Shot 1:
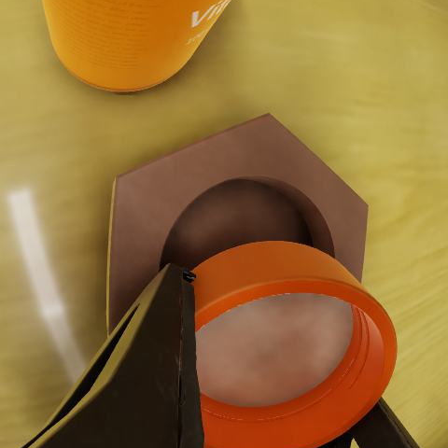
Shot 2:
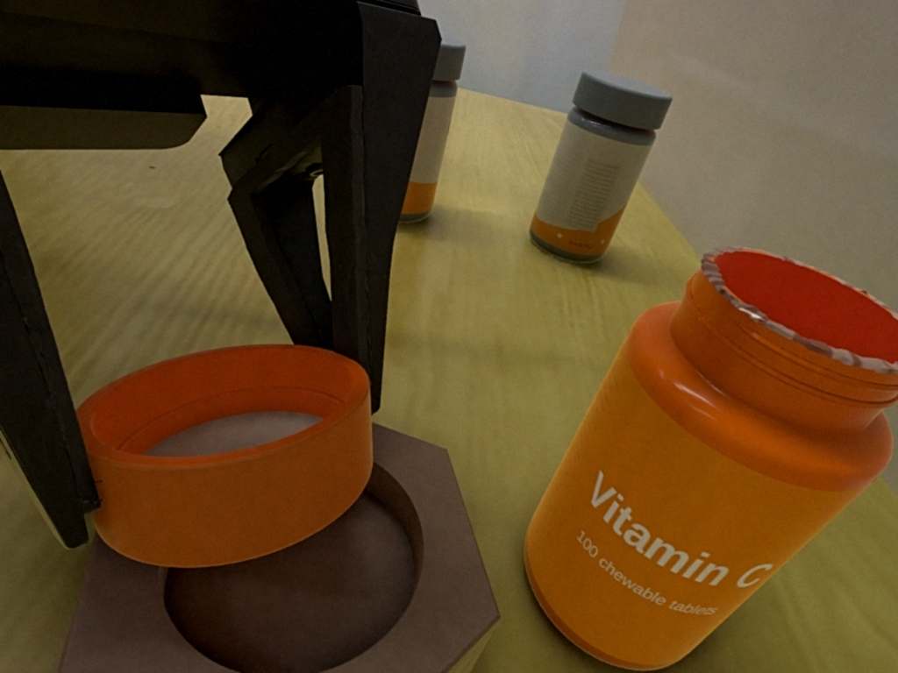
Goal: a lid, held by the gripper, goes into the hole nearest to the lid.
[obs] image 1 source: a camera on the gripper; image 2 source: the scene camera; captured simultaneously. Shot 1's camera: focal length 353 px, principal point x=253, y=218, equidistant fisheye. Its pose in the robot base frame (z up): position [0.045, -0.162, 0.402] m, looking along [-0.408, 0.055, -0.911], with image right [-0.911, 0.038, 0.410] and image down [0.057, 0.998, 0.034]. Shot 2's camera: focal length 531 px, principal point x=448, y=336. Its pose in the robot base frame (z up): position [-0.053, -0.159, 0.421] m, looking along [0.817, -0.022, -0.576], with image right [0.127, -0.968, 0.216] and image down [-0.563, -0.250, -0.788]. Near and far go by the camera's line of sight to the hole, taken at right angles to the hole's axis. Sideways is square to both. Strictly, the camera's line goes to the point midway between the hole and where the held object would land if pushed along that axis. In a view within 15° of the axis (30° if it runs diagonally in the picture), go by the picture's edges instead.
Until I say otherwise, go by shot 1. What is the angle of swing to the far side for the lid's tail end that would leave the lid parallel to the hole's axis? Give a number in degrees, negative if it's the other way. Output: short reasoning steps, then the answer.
Leading end at x=264, y=336
10 mm back along its center line: x=273, y=363
If it were straight, that would be at x=284, y=351
The difference has a component of 2.3 px to the near side
At about 3.74 px/mm, that's 2.3 / 3.74 = 0.6 mm
Its tail end leans asin(0.6 / 10) = 3° that way, so its leading end points to the far side
Final answer: 3

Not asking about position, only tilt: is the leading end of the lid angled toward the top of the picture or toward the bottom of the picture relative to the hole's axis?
up
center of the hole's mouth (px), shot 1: x=256, y=274
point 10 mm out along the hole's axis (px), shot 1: x=274, y=281
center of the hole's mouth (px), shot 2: x=300, y=538
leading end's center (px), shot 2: x=244, y=476
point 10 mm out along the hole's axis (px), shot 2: x=303, y=508
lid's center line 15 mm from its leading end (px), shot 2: x=234, y=408
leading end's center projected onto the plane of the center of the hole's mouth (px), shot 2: x=245, y=509
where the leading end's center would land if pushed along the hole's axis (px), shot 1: x=246, y=323
